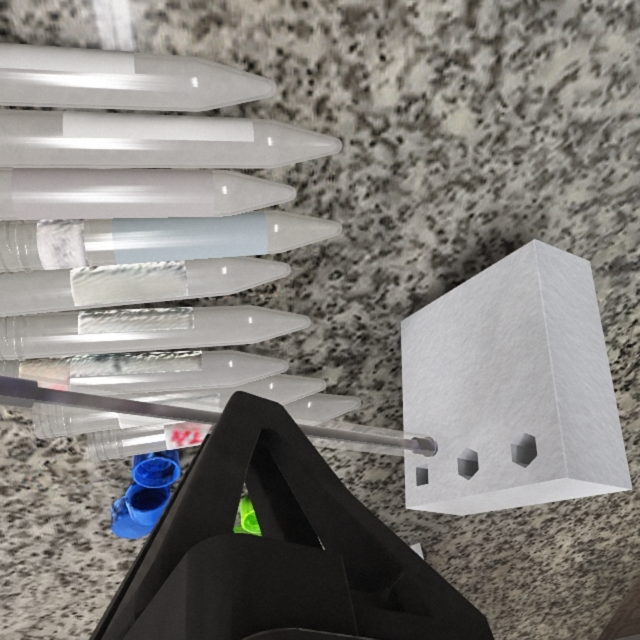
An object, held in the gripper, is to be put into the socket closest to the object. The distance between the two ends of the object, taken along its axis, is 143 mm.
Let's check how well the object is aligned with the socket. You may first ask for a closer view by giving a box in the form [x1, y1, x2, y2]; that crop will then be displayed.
[320, 370, 510, 560]
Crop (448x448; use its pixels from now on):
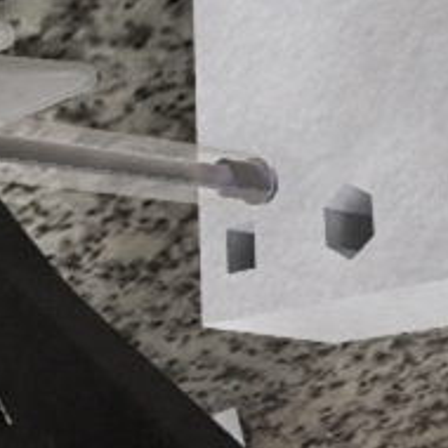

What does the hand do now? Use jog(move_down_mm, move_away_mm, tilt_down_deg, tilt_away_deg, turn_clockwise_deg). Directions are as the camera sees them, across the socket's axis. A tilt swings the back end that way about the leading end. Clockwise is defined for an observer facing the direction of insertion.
jog(3.2, -2.8, -2, 10, 0)

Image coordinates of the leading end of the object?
(263, 182)

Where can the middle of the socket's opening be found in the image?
(348, 220)

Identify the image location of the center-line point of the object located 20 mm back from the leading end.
(160, 169)

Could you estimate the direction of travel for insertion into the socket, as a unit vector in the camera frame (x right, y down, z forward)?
[0.88, 0.23, 0.42]

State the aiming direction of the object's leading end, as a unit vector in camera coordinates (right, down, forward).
[0.79, 0.21, 0.57]

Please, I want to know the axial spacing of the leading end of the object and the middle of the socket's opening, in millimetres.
14

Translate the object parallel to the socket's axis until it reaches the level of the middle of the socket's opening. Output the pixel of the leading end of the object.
(338, 196)
